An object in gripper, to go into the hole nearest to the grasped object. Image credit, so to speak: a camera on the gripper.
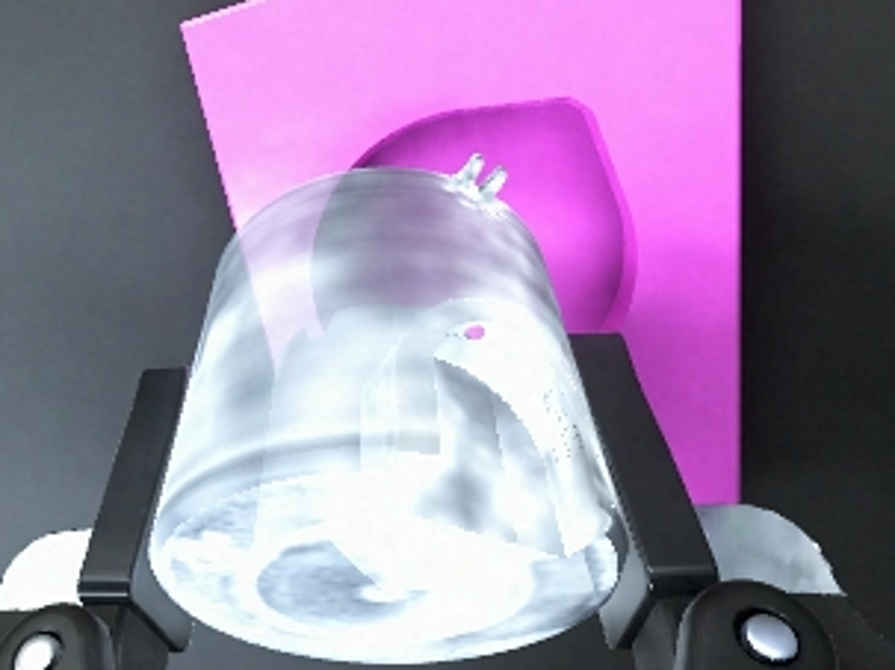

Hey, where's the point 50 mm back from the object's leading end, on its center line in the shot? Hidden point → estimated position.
(393, 583)
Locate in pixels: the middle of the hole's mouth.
(471, 271)
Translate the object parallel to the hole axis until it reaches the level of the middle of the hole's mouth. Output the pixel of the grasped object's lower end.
(395, 289)
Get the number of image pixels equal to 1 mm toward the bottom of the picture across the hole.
5.2
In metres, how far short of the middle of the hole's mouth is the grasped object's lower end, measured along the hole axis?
Unclear from nearly end-on: probably 0.004 to 0.017 m. A side view would settle it.
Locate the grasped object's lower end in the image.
(384, 310)
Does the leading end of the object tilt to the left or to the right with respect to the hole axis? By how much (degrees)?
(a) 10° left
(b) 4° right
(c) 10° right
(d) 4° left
a
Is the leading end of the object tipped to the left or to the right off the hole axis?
Left
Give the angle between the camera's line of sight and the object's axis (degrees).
42°
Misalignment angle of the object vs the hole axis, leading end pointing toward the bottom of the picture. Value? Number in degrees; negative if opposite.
-26
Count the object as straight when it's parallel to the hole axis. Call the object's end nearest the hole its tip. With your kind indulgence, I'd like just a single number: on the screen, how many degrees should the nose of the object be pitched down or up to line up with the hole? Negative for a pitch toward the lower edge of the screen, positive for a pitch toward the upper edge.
-26°
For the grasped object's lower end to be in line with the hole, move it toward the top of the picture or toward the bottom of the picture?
Up
